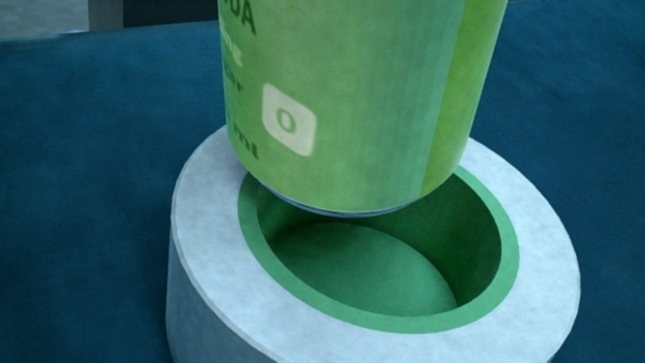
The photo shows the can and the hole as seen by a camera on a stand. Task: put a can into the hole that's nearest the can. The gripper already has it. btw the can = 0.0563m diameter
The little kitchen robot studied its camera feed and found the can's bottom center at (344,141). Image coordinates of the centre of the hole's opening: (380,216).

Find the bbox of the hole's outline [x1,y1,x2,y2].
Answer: [257, 139, 500, 316]
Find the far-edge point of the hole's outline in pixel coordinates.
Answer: (397,146)
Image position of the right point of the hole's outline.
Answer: (501,251)
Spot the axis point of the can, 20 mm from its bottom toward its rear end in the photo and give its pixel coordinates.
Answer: (351,76)
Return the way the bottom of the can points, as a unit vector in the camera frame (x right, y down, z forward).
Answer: [-0.05, 0.68, 0.73]
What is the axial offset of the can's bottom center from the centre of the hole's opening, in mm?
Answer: 7.2
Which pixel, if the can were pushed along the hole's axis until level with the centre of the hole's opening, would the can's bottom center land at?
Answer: (338,164)
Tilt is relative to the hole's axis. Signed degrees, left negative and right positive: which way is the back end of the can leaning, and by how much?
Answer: -6°
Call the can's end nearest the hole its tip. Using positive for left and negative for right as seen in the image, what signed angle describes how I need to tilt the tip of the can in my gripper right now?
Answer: 6°
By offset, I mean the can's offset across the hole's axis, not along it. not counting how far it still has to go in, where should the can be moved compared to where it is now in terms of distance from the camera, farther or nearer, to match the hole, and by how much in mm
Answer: nearer, 14.6 mm
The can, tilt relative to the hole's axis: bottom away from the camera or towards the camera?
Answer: Away
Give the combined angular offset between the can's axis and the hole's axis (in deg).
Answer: 10
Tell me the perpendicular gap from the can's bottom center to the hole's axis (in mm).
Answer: 19.6
